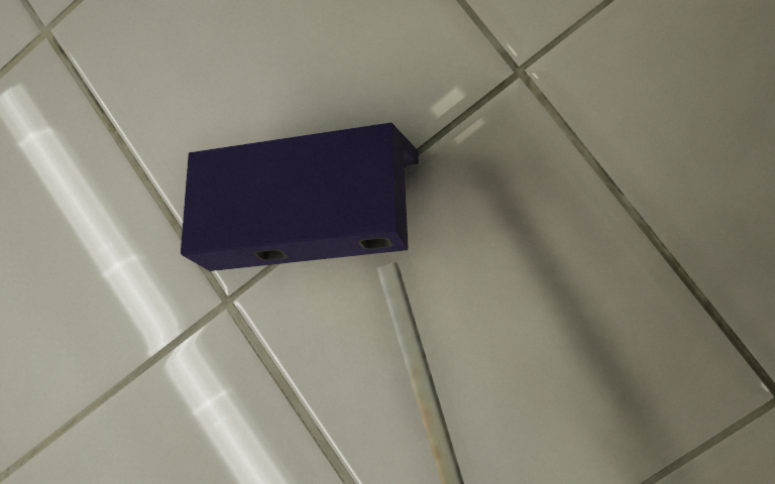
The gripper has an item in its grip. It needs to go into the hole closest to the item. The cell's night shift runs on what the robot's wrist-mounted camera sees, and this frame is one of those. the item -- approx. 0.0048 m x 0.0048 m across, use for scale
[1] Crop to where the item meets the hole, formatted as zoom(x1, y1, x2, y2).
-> zoom(300, 200, 450, 350)
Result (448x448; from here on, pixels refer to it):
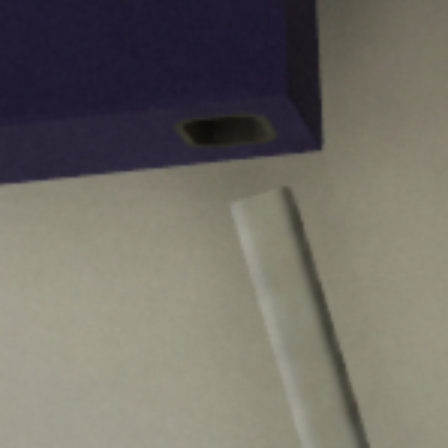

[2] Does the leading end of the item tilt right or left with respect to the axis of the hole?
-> Left

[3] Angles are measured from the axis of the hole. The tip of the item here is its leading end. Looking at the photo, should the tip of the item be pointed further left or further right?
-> It should be pointed further right.

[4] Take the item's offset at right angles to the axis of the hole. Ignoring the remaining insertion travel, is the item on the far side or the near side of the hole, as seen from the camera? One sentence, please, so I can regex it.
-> It is on the far side.

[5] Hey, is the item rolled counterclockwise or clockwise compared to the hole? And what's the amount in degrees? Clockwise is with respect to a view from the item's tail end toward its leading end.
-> 3° clockwise

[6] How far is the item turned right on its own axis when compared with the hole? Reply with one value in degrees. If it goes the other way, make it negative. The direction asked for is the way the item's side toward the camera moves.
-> 3

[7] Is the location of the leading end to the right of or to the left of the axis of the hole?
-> Right

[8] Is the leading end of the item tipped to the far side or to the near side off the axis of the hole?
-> Near side
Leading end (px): [262, 200]
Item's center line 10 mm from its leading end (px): [299, 323]
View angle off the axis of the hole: 71°
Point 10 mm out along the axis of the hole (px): [229, 256]
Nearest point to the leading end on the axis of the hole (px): [227, 194]
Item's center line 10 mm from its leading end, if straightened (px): [267, 326]
